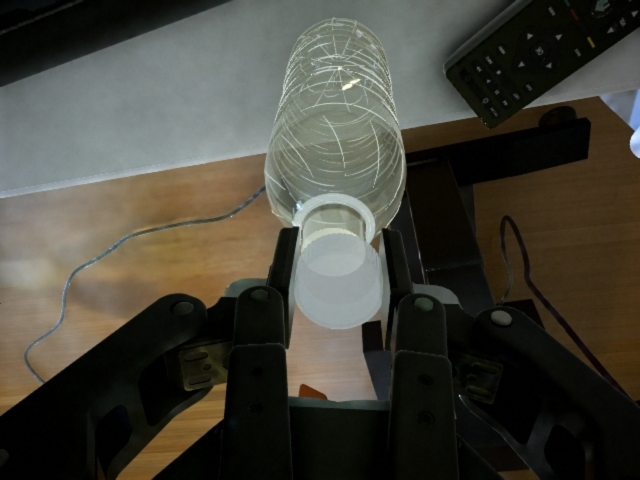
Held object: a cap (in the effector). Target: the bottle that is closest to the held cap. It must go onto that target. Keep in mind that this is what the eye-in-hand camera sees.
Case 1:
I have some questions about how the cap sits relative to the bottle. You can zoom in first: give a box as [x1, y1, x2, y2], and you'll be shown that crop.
[260, 180, 400, 320]
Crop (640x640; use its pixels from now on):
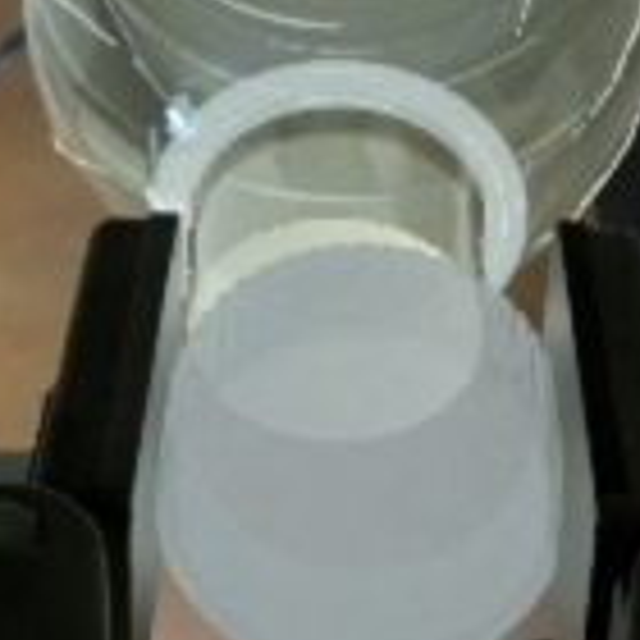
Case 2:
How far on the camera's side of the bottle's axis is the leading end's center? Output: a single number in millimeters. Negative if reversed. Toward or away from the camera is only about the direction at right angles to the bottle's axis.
+4.3
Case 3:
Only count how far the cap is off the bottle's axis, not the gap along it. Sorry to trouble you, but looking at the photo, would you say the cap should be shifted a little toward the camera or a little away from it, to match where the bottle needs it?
away
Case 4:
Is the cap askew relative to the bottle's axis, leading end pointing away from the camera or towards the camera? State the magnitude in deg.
15 deg away
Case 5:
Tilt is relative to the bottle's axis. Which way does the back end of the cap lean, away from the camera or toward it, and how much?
Toward the camera, 15 degrees.
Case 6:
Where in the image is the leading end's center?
[362, 421]
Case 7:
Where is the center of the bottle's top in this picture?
[335, 334]
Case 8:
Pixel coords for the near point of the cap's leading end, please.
[365, 239]
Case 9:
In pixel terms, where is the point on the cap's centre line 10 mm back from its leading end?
[362, 490]
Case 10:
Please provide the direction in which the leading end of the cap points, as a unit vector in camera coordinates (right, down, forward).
[0.04, -0.42, 0.91]
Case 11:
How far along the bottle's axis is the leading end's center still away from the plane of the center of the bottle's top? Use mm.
14.4 mm
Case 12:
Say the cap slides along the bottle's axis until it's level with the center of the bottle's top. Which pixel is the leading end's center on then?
[363, 294]
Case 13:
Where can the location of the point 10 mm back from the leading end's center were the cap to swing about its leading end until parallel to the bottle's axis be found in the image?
[361, 520]
